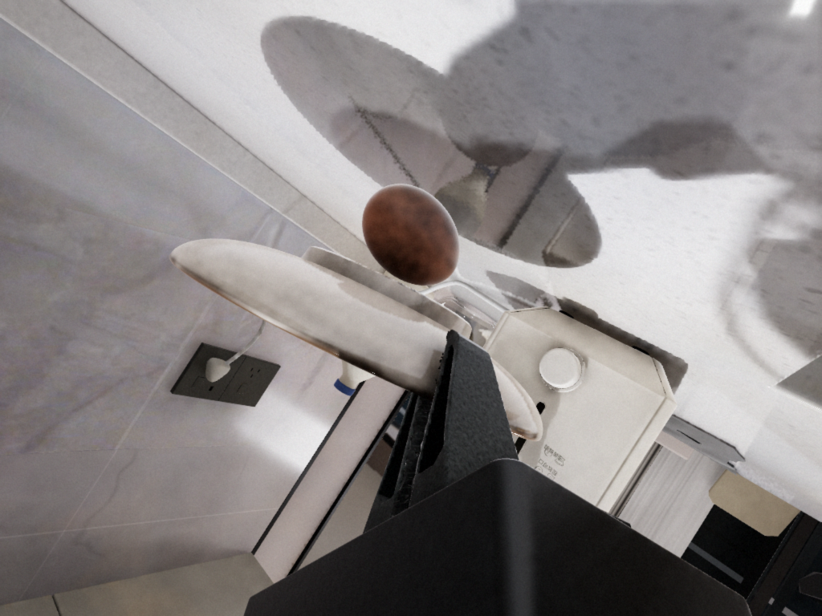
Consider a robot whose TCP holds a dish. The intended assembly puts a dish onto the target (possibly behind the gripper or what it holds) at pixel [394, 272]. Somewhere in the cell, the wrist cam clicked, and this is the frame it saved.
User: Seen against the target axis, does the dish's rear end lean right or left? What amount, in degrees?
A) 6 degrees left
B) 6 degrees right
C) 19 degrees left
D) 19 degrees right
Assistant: B
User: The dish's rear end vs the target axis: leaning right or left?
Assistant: Right
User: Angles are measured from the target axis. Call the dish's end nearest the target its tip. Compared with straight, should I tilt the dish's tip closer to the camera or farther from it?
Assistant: Closer to the camera.
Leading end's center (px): x=392, y=288
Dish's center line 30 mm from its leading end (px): x=364, y=343
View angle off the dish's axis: 85 degrees
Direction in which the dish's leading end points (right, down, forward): [0.45, -0.89, 0.07]
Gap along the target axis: 7 mm
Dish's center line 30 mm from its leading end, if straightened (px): x=359, y=340
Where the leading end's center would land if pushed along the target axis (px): x=400, y=276
